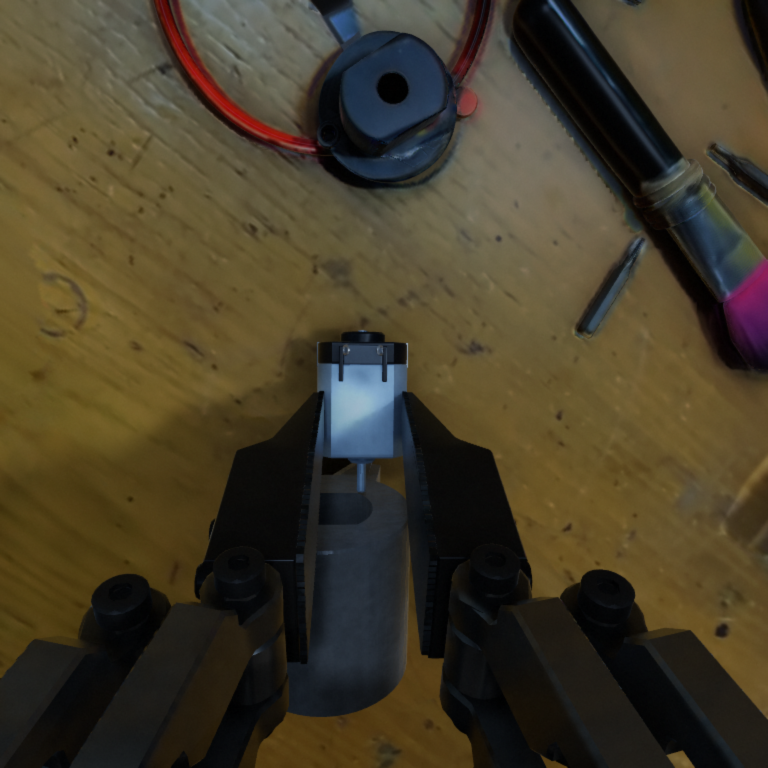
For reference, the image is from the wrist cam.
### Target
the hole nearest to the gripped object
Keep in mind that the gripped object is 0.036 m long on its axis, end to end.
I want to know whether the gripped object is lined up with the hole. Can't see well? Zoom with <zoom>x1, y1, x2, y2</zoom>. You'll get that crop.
<zoom>170, 320, 480, 630</zoom>
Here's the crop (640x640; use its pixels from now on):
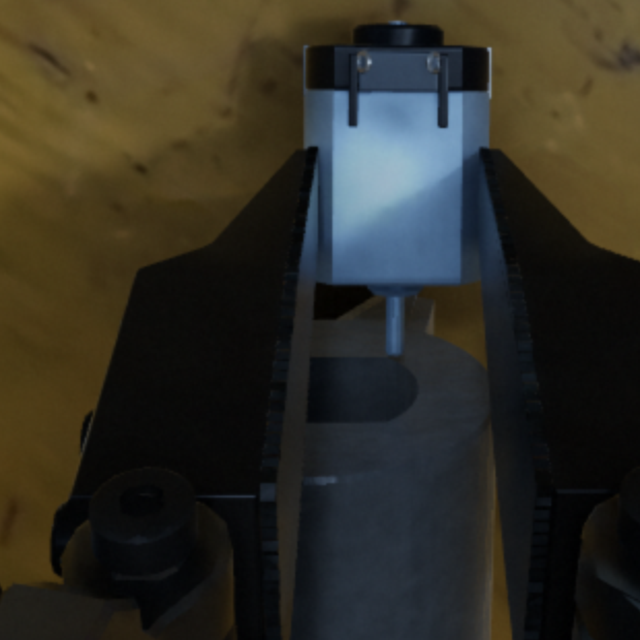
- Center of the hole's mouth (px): (322, 388)
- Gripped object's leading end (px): (394, 354)
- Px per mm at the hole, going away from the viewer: 4.2
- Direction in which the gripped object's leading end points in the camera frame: [-0.01, 1.00, 0.03]
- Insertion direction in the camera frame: [-0.02, 0.96, 0.26]
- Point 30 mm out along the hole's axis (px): (320, 119)
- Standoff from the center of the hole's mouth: 3.0 mm
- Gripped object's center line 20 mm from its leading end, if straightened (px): (396, 179)
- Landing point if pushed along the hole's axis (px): (394, 379)

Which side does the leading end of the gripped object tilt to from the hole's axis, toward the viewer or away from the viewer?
Toward

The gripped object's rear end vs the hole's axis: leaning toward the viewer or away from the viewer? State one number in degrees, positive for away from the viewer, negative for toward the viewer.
14

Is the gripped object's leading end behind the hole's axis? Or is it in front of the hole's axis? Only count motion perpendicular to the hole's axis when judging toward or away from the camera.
Behind

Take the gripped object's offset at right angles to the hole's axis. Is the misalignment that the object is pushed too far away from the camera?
Yes
